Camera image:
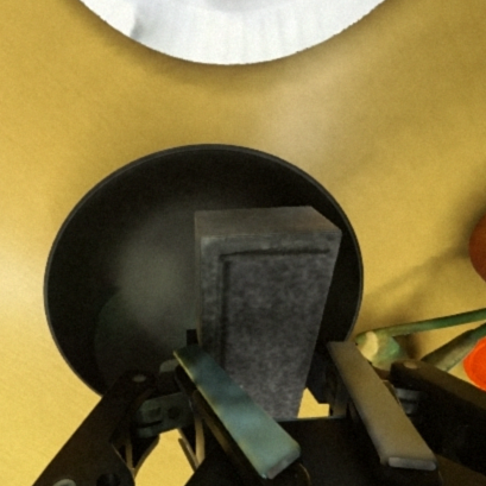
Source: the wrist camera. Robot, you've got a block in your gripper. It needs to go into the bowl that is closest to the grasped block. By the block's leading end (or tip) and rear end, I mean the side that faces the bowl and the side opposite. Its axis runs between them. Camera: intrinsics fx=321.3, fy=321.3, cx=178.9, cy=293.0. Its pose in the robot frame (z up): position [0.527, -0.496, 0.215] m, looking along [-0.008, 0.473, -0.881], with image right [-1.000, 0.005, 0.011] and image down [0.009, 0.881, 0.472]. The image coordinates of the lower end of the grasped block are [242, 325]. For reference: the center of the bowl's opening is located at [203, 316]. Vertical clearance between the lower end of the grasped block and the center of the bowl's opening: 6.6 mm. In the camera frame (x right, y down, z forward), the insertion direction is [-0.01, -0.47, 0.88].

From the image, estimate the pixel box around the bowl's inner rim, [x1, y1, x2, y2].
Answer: [48, 151, 358, 421]

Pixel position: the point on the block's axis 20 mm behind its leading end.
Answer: [250, 351]

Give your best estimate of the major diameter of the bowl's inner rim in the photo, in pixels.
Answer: 311

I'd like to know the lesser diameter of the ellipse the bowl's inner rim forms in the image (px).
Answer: 270

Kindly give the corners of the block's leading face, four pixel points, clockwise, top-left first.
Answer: [194, 210], [311, 205], [275, 403], [196, 406]

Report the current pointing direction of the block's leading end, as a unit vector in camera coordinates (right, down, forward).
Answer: [-0.03, -0.52, 0.85]

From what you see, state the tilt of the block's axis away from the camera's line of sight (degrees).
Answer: 39

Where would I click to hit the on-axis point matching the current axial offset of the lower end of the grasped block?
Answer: [204, 323]

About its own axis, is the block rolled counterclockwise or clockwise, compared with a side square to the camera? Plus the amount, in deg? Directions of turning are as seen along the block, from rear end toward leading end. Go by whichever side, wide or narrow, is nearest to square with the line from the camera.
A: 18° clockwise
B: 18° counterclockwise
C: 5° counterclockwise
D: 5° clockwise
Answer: A

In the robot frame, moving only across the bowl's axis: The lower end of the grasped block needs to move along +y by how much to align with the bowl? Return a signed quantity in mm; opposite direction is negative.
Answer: -1

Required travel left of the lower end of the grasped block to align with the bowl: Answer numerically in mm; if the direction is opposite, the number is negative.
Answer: 19

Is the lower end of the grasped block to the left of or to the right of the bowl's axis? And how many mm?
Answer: 19 mm right

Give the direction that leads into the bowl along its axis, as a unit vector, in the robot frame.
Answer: [0.00, 0.00, -1.00]

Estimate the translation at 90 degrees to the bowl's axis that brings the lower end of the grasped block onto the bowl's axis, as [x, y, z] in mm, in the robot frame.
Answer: [20.5, -1.5, 0.0]

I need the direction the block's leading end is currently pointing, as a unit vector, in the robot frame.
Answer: [0.02, -0.06, -1.00]

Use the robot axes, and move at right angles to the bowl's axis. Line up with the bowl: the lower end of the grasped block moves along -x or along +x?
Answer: +x

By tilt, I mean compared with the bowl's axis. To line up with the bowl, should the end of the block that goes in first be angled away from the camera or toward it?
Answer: away

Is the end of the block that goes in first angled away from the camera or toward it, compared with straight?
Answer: toward

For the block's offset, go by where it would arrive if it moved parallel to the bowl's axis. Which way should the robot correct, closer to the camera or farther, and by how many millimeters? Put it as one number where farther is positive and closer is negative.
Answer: -7 mm

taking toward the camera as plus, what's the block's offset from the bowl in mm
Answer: -7 mm

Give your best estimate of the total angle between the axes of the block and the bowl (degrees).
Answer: 4
